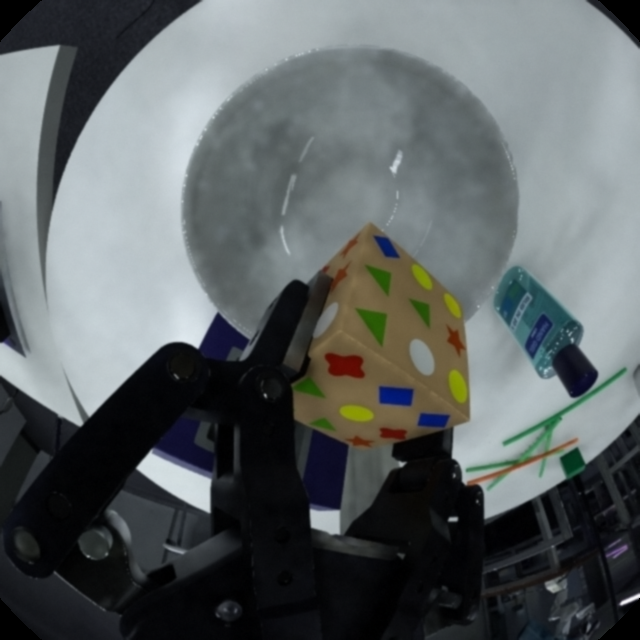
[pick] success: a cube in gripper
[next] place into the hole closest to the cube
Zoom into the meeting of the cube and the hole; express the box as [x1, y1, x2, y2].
[100, 180, 480, 560]
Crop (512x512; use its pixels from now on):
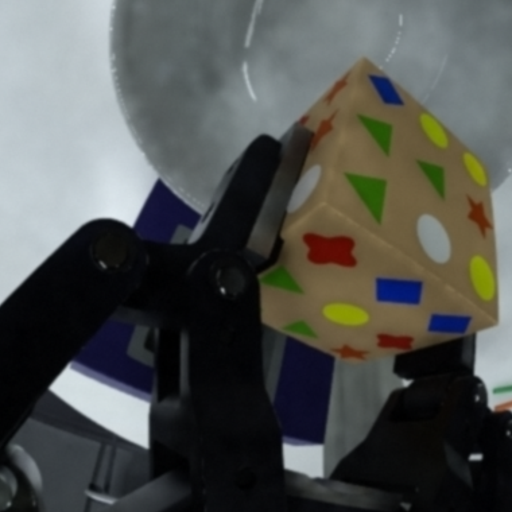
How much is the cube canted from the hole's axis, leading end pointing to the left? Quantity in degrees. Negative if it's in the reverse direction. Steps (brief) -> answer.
Leading end at (304, 259)
50 mm back along its center line: (419, 184)
If it were straight, that would be at (418, 176)
The difference has a component of 0.8 px to the left
At about 3.09 px/mm, that's 0.8 / 3.09 = 0.3 mm
Its rear end leans asin(0.3 / 50) = 0° that way
=> 0
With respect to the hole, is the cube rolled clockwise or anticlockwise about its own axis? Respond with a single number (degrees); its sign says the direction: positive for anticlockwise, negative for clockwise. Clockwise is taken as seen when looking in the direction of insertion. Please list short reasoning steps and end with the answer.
Across its leading end, its midline runs from (234, 218) to (366, 294)
Matched to the hole, that would run from (232, 222) to (366, 290)
So it's rolled about 4° clockwise
=> -4
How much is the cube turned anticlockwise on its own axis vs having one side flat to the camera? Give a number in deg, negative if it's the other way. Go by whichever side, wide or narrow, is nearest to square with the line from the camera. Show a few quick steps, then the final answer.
Across its leading end, its midline runs from (234, 218) to (366, 294)
Square to the camera, that would run from (261, 190) to (348, 328)
So it's rolled about 35° anticlockwise
=> +35
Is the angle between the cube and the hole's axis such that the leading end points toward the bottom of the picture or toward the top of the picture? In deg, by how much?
Up, 3°
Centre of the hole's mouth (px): (221, 315)
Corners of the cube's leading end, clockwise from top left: (260, 159), (375, 234), (353, 366), (201, 293)
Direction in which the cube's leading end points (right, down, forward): [-0.54, 0.48, 0.70]
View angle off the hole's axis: 29°
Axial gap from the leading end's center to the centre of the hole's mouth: 66.2 mm
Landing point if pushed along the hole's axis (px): (223, 315)
